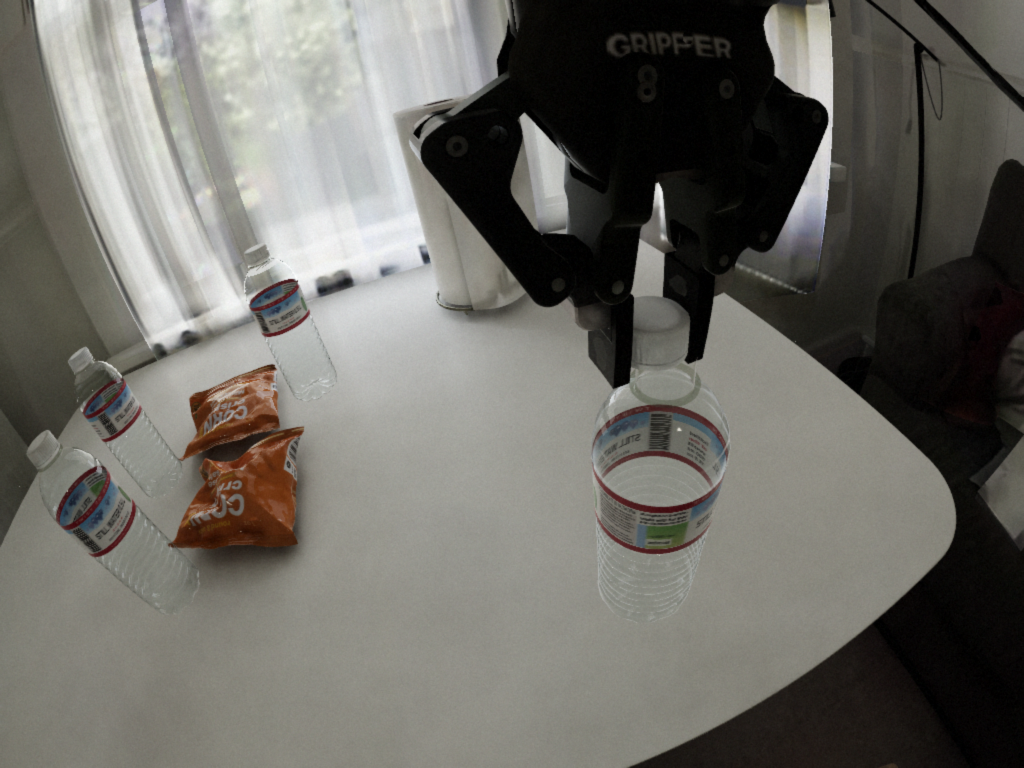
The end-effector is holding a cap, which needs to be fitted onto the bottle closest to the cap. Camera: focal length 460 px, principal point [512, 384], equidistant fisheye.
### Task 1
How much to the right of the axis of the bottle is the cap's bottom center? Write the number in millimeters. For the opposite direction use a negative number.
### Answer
-6
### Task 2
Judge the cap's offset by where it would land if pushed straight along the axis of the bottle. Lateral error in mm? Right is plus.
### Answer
-6 mm
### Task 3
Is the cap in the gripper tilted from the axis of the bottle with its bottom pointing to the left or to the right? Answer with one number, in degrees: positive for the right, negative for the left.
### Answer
-2
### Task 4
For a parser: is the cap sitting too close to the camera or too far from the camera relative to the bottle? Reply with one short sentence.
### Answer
It is too close to the camera.
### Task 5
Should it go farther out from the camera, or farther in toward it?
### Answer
Farther out from the camera, 4 mm.
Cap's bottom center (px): [650, 347]
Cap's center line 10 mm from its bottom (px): [651, 324]
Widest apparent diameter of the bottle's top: 72 px
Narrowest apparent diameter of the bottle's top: 45 px
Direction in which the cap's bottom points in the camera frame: [0.14, 0.76, 0.64]
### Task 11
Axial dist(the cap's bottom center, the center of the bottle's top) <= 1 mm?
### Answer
No
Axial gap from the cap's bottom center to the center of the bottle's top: 19 mm
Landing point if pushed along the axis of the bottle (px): [649, 385]
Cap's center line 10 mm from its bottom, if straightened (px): [650, 324]
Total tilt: 3°
